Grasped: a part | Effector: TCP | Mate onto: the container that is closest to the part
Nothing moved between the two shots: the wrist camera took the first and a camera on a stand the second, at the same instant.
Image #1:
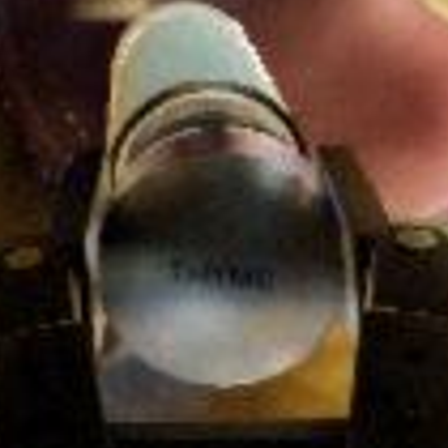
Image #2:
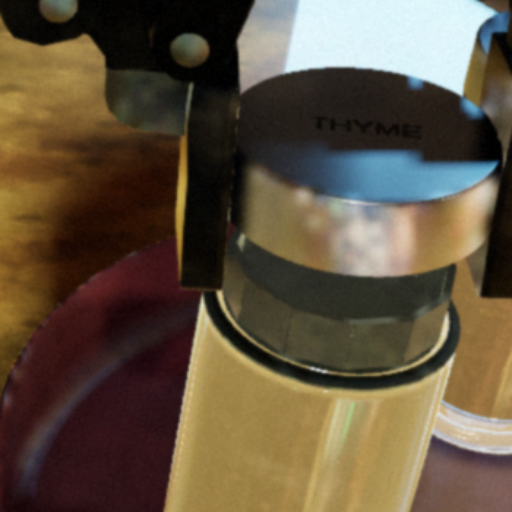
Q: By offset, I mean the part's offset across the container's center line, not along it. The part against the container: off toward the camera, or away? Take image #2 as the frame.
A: toward the camera
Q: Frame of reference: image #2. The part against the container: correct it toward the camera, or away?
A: away
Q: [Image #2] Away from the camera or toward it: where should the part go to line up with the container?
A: Away from it
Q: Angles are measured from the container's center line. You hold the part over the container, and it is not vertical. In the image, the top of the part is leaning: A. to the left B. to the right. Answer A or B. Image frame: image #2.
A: A
